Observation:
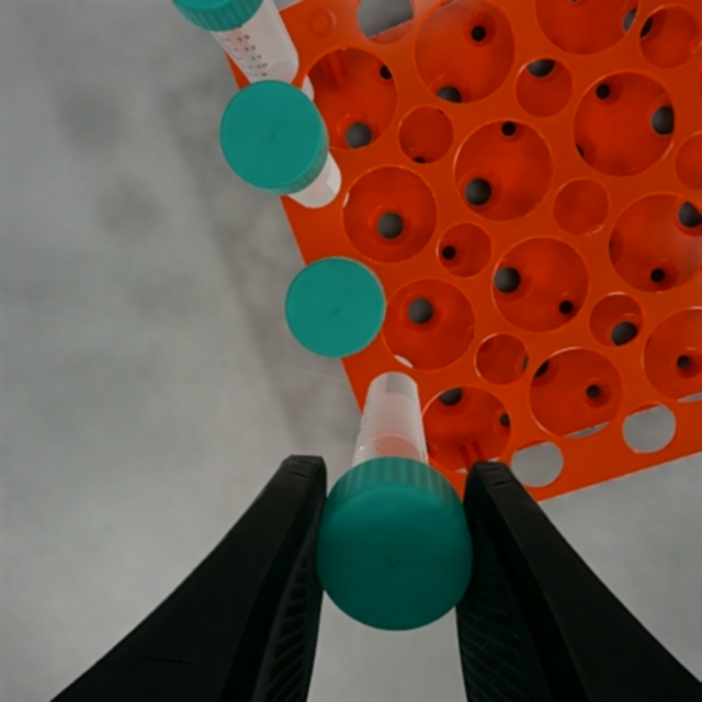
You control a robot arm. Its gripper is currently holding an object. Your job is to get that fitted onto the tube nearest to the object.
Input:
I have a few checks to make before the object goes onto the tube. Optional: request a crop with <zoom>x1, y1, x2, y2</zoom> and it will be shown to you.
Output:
<zoom>240, 320, 540, 620</zoom>
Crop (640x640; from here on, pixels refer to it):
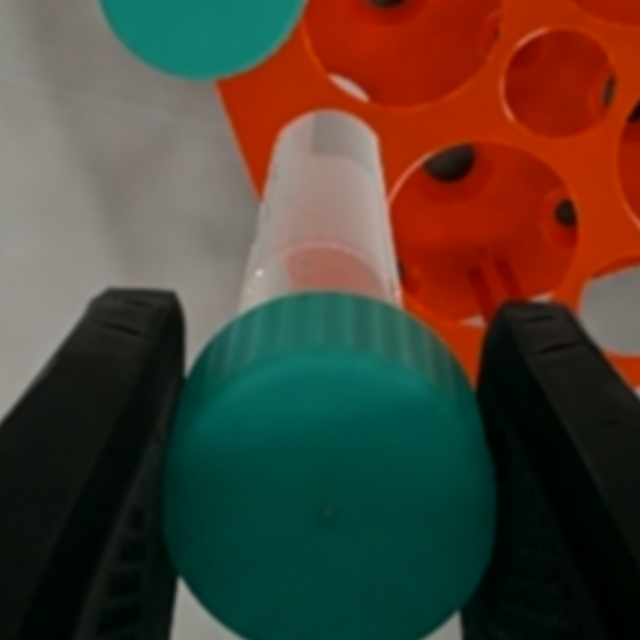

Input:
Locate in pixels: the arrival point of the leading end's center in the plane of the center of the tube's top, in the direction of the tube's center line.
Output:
[327, 261]

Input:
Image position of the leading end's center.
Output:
[327, 435]

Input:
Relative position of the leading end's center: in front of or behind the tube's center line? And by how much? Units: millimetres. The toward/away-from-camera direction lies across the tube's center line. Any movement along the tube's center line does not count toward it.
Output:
6 mm in front

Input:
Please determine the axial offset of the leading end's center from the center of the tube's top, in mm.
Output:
38

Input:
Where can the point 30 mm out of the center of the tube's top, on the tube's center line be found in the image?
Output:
[318, 455]

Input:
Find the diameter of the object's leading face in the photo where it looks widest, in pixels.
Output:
310

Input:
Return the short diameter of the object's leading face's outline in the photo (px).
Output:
286

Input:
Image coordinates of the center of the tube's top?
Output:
[320, 314]

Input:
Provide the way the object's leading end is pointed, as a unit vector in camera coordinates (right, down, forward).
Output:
[0.08, -0.16, 0.98]
